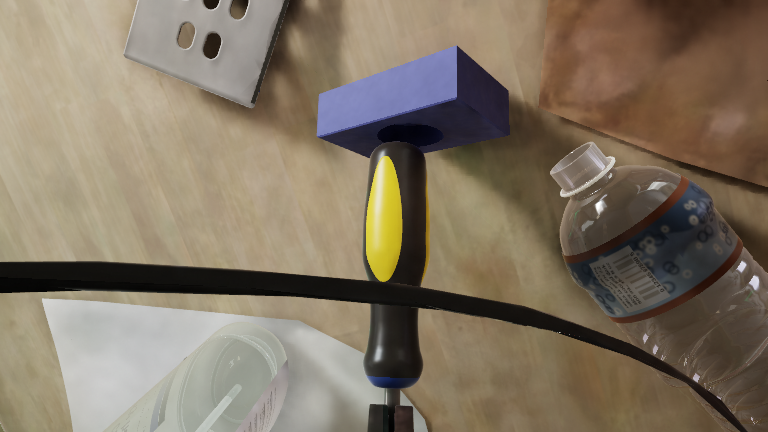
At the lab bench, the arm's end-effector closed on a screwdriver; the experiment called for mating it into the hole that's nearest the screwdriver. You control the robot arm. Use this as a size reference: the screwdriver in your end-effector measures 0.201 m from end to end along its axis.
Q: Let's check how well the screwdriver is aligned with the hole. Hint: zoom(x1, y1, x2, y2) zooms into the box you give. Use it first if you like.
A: zoom(270, 90, 500, 320)
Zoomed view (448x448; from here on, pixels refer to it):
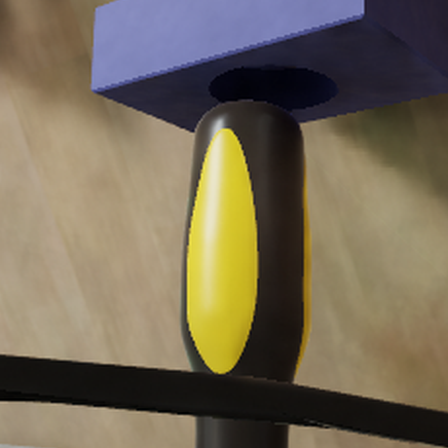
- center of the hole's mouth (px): [272, 89]
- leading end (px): [249, 109]
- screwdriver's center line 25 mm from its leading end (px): [246, 218]
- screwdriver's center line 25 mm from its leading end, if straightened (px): [246, 220]
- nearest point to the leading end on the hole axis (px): [272, 109]
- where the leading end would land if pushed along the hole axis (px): [249, 89]
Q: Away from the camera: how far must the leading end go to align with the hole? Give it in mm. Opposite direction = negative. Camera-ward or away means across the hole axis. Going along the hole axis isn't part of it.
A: -0.1
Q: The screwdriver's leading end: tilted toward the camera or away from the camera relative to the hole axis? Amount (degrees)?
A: 3.7° away
